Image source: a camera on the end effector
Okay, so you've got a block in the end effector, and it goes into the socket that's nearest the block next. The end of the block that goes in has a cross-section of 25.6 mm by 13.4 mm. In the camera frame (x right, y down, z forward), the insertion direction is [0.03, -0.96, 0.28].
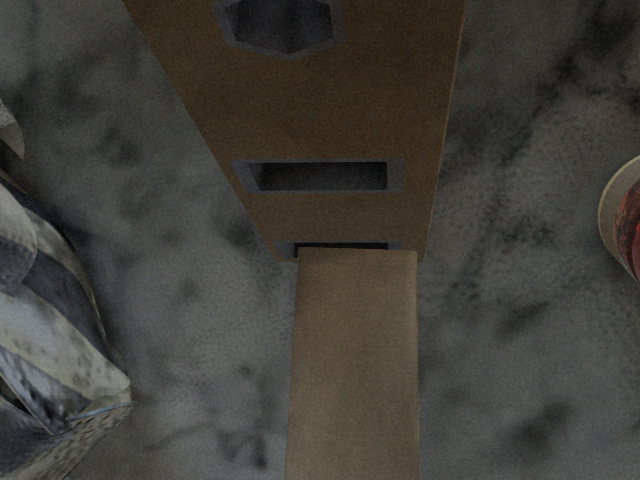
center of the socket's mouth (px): (319, 177)
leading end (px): (356, 259)
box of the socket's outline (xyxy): [246, 161, 387, 190]
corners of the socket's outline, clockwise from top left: (246, 163), (387, 161), (387, 189), (260, 190)
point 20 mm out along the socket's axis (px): (317, 269)
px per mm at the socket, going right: 4.8
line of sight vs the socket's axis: 68.7°
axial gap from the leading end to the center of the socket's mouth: 13.7 mm
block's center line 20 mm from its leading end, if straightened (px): (354, 349)
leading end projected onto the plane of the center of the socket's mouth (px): (357, 202)
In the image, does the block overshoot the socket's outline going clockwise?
Yes.
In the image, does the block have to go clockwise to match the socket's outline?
No.
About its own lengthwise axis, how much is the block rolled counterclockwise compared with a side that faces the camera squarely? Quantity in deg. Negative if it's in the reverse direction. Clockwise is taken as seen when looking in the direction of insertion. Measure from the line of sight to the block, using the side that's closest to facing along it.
-1.2
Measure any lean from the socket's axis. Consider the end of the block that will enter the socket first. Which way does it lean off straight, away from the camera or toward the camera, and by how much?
Away from the camera, 8.3°
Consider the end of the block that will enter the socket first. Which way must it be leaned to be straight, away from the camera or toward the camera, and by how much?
Toward the camera, 8.3°
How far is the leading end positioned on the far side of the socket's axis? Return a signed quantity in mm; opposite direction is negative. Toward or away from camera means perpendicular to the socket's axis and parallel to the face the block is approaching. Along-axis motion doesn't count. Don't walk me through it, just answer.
+15.3
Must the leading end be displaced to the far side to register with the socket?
no
